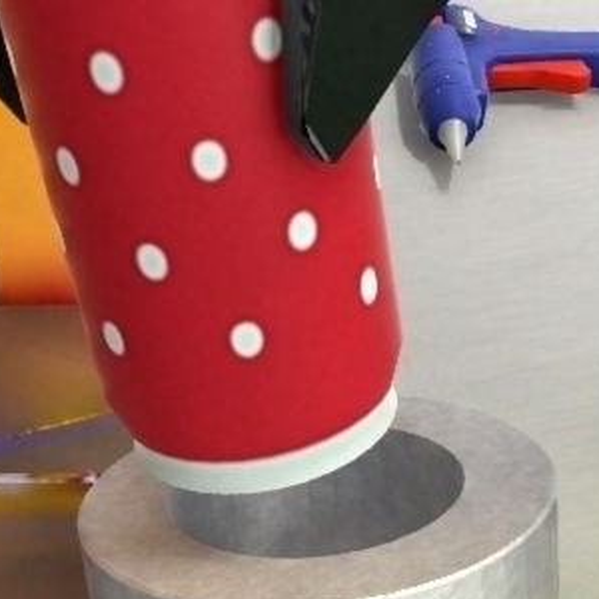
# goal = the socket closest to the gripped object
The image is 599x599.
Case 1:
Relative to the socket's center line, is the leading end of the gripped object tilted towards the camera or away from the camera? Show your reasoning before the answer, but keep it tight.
If it were straight, the gripped object would be seen about 67° from end-on
It's seen about 61° from end-on
Its back end leans 67 - 61 = 6° towards the camera, so its leading end points away from the camera
So: away

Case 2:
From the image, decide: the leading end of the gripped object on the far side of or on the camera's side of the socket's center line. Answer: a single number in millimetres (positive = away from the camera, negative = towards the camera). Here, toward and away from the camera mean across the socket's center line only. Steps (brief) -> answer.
Leading end at (265, 419), socket at (315, 485)
Gap along the axis ≈ 14.0 mm
Pushed straight in, it lands at (273, 484)
Its miss has a component of 6.1 px away from the camera
Scale that way ≈ 2.19 px/mm
Offset = 6.1 / 2.19 = 2.8 mm
So: 2.8

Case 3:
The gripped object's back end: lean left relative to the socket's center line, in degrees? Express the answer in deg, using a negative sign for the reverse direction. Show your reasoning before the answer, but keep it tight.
Leading end at (265, 419)
50 mm back along its center line: (214, 176)
If it were straight, that would be at (235, 164)
The difference has a component of 21.4 px left
At about 5.63 px/mm, that's 21.4 / 5.63 = 3.8 mm
Its back end leans asin(3.8 / 50) = 4° that way, so its leading end points right
So: 4

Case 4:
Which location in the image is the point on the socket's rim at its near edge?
(325, 556)

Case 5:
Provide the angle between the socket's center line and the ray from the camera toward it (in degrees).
64

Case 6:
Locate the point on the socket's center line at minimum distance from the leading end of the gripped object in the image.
(308, 420)

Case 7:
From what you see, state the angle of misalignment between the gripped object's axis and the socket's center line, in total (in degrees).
8
